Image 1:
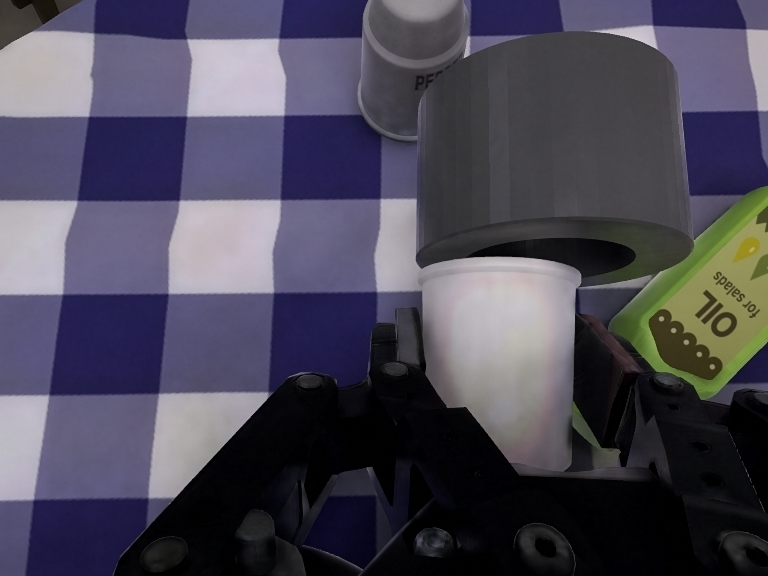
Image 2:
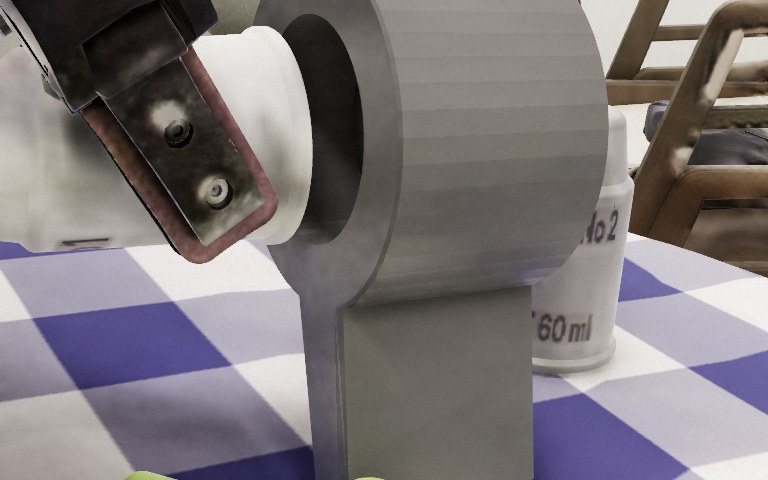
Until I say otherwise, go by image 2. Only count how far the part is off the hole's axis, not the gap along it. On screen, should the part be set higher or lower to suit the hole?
higher
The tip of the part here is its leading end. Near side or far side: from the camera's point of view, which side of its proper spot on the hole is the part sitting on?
Far side
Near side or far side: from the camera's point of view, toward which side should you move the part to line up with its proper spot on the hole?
Near side
